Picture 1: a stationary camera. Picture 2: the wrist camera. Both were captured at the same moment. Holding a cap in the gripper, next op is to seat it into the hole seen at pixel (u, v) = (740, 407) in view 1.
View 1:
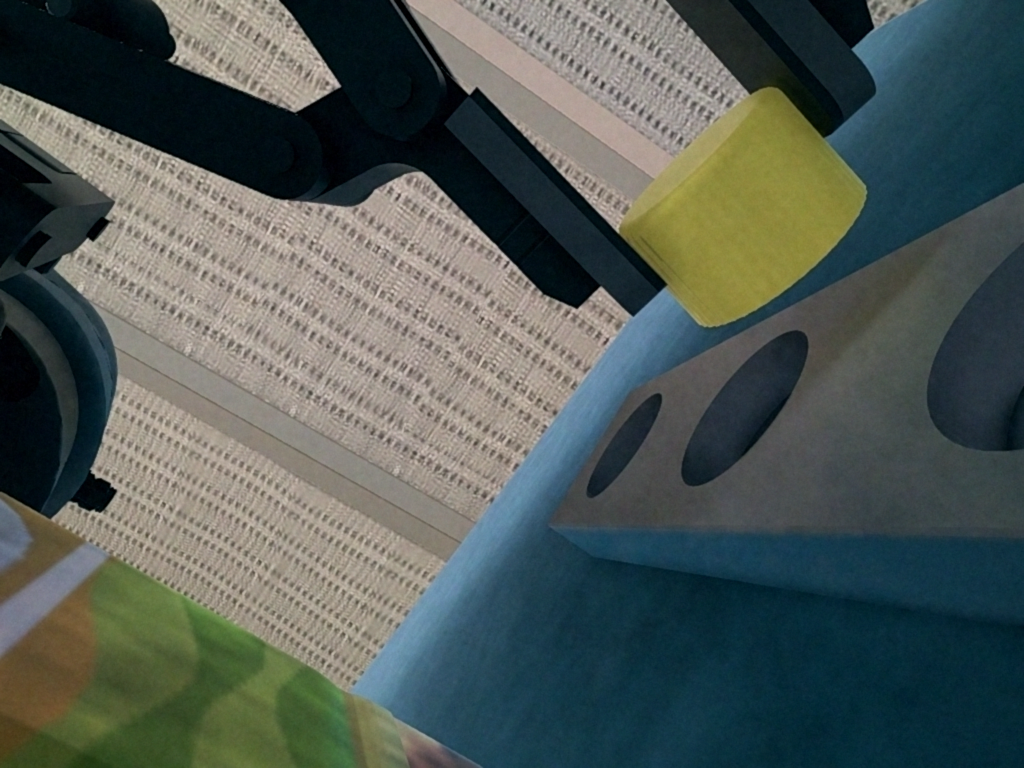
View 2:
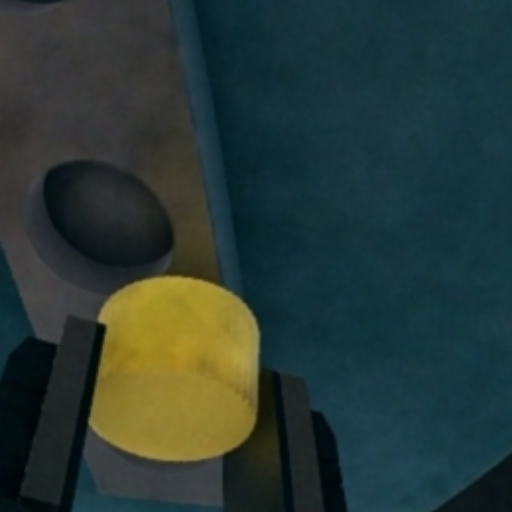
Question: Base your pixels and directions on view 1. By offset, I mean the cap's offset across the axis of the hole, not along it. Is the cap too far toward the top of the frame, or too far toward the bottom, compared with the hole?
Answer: Too far toward the top
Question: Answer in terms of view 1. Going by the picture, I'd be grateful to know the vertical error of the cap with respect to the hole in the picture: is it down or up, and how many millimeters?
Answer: Up, 22 mm
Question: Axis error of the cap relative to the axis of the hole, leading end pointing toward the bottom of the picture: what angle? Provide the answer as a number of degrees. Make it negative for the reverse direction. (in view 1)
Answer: 10.6
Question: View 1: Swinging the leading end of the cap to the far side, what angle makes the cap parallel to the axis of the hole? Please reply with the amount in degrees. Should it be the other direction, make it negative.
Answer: -5.5
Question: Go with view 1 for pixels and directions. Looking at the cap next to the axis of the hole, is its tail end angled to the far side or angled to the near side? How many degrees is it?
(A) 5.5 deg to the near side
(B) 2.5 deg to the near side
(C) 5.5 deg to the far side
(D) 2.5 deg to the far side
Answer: A
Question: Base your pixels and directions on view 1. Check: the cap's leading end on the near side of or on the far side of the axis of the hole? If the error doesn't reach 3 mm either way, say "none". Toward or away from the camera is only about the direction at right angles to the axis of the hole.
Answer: near side
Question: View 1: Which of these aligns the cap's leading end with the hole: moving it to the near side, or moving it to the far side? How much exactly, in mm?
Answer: far side, 5 mm
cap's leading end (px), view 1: [776, 256]
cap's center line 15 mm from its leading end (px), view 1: [710, 184]
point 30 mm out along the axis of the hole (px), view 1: [593, 304]
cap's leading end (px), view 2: [178, 332]
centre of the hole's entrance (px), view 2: [96, 231]
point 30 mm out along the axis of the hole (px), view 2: [36, 328]
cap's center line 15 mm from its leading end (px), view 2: [170, 399]
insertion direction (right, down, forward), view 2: [0.30, -0.58, 0.76]
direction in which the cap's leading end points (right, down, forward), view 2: [0.15, -0.70, 0.70]
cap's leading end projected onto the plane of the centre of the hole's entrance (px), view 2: [191, 293]
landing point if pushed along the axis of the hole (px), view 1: [840, 302]
